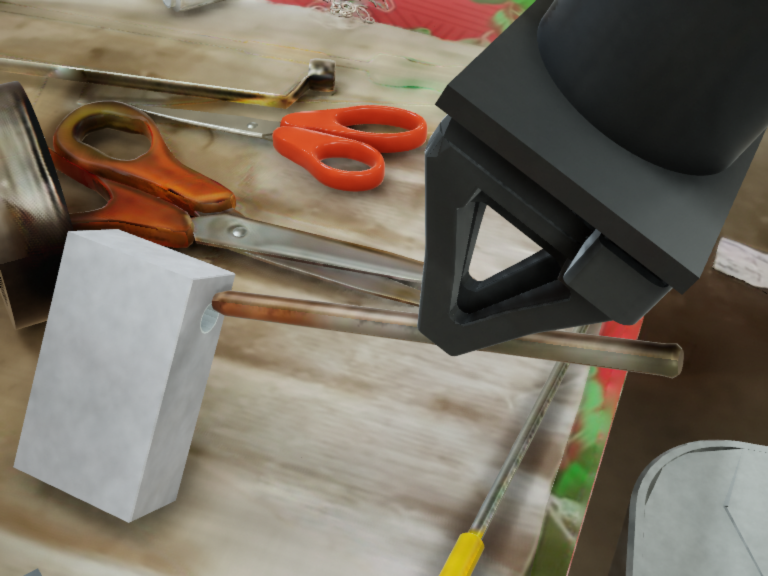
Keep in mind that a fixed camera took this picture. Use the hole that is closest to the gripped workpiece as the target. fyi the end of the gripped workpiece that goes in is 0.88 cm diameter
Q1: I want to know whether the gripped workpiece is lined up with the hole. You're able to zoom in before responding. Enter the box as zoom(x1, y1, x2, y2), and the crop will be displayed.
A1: zoom(170, 250, 290, 370)
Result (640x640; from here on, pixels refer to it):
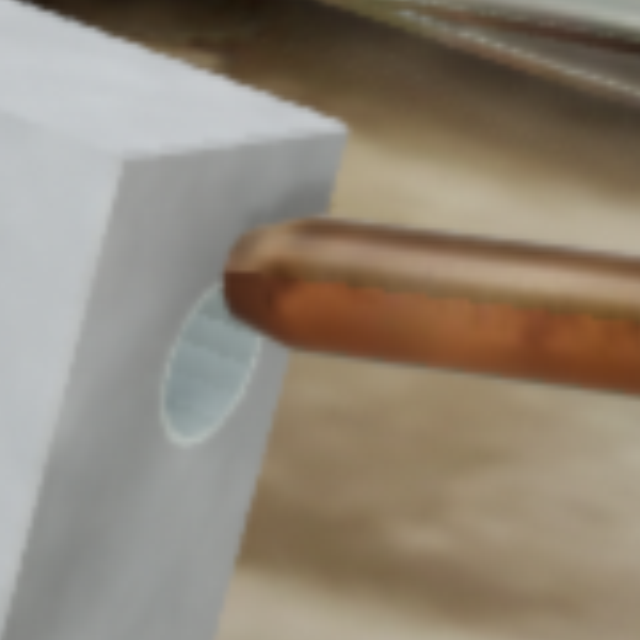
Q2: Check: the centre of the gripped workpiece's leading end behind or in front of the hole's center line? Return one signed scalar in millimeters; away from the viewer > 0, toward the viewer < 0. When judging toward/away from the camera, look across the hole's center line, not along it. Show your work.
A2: Leading end at (251, 277), hole at (213, 359)
Gap along the axis ≈ 3.0 mm
Pushed straight in, it lands at (212, 261)
Its miss has a component of 37.5 px toward the viewer
Scale that way ≈ 7.16 px/mm
Offset = 37.5 / 7.16 = 5.2 mm
Answer: -5.2
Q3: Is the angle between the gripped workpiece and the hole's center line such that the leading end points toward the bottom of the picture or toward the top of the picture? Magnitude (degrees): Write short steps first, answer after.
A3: Leading end at (251, 277)
20 mm back along its center line: (515, 311)
If it were straight, that would be at (521, 382)
The difference has a component of 63.0 px toward the top of the picture
At about 16.14 px/mm, that's 63.0 / 16.14 = 3.9 mm
Its rear end leans asin(3.9 / 20) = 11° that way, so its leading end points toward the bottom of the picture
Answer: 11° down
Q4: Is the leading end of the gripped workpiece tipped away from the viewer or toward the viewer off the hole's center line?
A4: Away
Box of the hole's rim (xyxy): [165, 281, 259, 438]
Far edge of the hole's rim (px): (248, 373)
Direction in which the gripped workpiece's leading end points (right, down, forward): [-0.89, -0.10, 0.45]
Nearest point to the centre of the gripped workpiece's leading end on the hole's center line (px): (252, 375)
